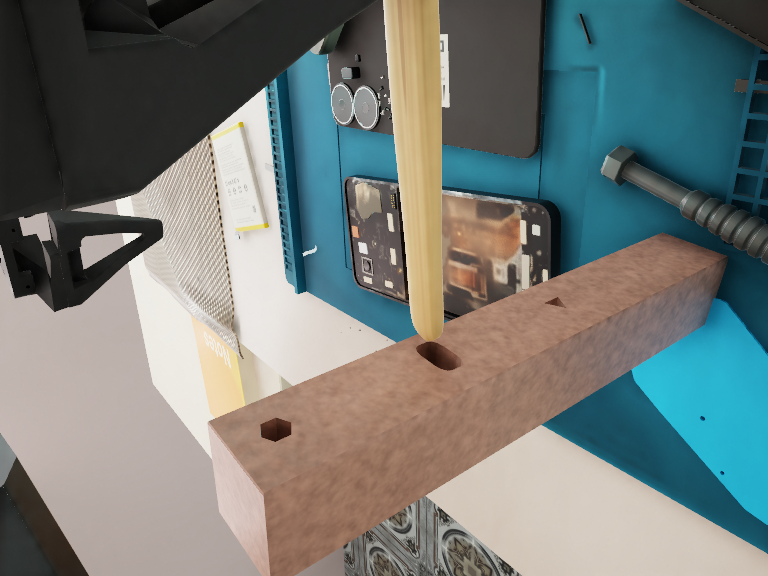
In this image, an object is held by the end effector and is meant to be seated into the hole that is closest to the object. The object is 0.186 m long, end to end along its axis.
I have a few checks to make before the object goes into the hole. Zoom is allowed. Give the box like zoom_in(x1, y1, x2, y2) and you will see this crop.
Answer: zoom_in(320, 210, 530, 420)
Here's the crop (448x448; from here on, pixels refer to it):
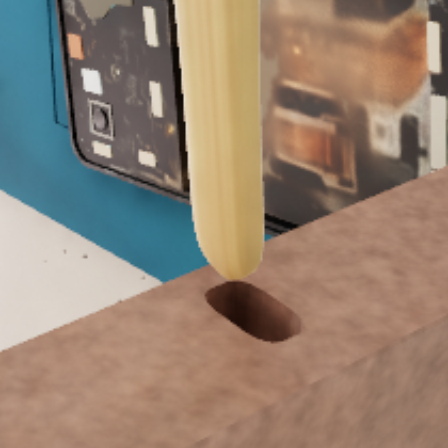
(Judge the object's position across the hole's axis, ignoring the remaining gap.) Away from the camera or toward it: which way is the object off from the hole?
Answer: toward
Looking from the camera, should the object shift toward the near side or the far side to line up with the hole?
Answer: Far side
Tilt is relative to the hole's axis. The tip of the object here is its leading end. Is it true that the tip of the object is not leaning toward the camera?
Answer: Yes
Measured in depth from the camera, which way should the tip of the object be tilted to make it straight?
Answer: Toward the camera
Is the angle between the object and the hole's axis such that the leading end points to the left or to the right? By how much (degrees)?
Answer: 6.0° right
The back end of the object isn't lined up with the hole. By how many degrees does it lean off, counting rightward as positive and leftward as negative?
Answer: -6.0°
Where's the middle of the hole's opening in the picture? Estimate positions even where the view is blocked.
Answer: [254, 310]
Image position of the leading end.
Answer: [230, 272]
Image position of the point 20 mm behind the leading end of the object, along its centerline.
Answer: [222, 131]
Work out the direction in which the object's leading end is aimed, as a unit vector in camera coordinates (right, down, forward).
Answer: [0.08, 0.83, 0.55]
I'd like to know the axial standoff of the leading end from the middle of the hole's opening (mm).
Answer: 5.8
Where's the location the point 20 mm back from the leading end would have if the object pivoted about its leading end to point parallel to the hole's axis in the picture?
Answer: [242, 124]
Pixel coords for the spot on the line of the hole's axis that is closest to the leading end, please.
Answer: [257, 271]
